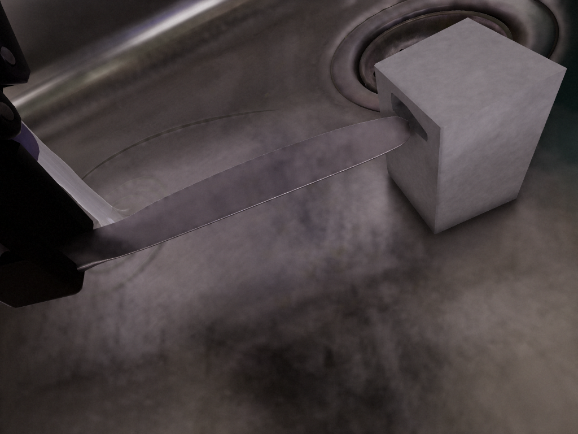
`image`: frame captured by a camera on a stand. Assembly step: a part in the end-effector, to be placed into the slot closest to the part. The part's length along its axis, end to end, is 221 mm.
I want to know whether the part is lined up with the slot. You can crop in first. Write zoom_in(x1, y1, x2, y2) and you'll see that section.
zoom_in(270, 40, 490, 260)
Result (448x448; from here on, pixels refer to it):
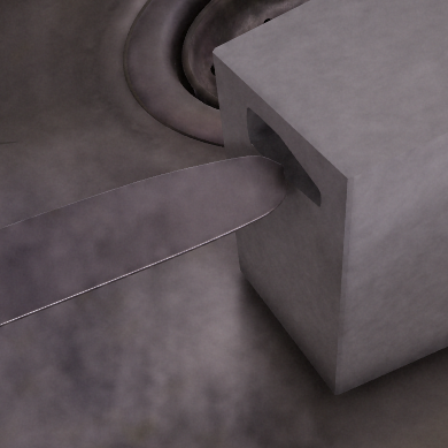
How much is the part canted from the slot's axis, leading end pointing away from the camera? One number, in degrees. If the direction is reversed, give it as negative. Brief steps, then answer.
If it were straight, the part would be seen about 69° from end-on
It's seen about 71° from end-on
Its back end leans 71 - 69 = 2° away from the camera, so its leading end points toward the camera
So: -2
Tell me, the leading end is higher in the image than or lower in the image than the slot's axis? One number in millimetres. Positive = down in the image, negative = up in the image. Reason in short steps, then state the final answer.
Leading end at (285, 170), slot at (281, 157)
Gap along the axis ≈ 0.4 mm
Pushed straight in, it lands at (288, 168)
Its miss has a component of 12.9 px down in the image
Scale that way ≈ 7.25 px/mm
Offset = 12.9 / 7.25 = 1.8 mm
So: 1.8
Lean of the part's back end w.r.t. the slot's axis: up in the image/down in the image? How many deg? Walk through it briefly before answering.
Leading end at (285, 170)
30 mm back along its center line: (82, 249)
If it were straight, that would be at (89, 264)
The difference has a component of 16.1 px up in the image
At about 7.05 px/mm, that's 16.1 / 7.05 = 2.3 mm
Its back end leans asin(2.3 / 30) = 4° that way, so its leading end points down in the image
So: up, 4 degrees
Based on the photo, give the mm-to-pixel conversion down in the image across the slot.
7.2
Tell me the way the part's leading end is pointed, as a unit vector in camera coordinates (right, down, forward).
[0.93, -0.35, -0.10]
